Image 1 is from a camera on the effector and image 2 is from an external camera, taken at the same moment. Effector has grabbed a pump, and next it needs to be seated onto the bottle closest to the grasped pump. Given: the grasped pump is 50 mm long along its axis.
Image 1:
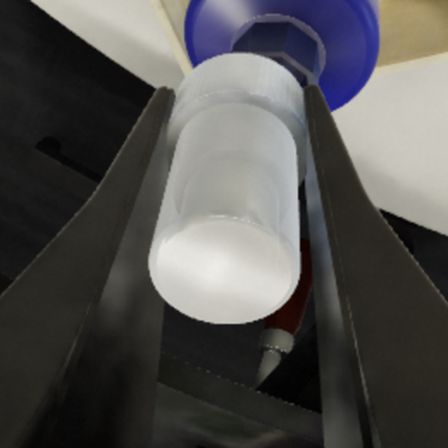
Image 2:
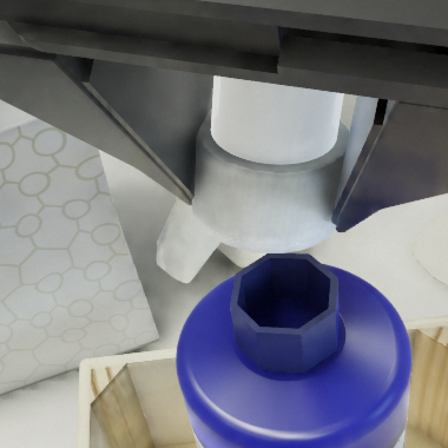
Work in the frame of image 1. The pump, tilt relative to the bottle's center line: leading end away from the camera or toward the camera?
away

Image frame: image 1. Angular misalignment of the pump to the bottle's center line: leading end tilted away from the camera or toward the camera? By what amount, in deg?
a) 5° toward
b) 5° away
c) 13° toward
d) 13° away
d

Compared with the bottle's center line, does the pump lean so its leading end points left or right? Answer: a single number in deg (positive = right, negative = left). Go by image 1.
-5

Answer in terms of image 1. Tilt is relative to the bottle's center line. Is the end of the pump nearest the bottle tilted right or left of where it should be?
left

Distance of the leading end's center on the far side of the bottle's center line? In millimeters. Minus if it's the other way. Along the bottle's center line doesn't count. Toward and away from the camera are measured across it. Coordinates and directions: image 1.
-5
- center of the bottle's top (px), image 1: [269, 90]
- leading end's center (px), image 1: [240, 115]
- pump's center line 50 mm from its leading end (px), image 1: [223, 273]
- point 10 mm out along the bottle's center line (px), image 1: [263, 117]
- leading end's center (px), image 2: [264, 208]
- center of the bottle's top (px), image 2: [283, 291]
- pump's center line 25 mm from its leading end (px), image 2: [277, 89]
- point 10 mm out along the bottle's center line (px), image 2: [280, 258]
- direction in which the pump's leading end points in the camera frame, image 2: [0.02, 0.77, 0.64]
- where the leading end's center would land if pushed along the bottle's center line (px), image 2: [271, 267]
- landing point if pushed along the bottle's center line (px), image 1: [253, 68]

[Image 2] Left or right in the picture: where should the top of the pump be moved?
Left

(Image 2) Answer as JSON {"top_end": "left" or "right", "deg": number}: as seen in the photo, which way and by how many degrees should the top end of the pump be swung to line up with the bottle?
{"top_end": "left", "deg": 10}
